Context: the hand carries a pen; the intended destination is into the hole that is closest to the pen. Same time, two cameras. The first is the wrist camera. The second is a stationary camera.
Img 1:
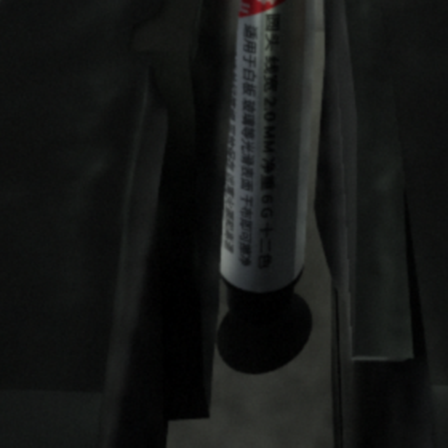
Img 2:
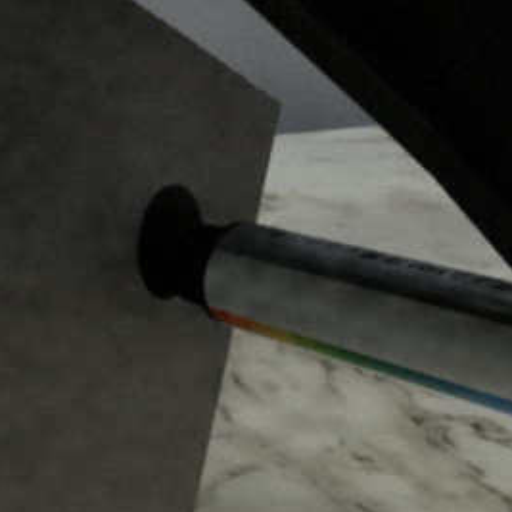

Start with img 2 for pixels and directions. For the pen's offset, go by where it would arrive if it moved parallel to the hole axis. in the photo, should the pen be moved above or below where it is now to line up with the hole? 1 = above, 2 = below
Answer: 1

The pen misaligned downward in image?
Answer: Yes

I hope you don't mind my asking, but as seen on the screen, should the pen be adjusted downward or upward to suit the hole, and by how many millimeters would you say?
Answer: Upward, 1.9 mm

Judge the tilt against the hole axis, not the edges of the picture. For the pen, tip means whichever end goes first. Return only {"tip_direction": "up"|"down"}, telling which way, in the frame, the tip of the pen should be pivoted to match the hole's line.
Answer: {"tip_direction": "down"}

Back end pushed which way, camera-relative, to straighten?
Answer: Away from the camera.

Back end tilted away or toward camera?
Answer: toward

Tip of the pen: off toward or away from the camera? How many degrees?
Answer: Away, 15°
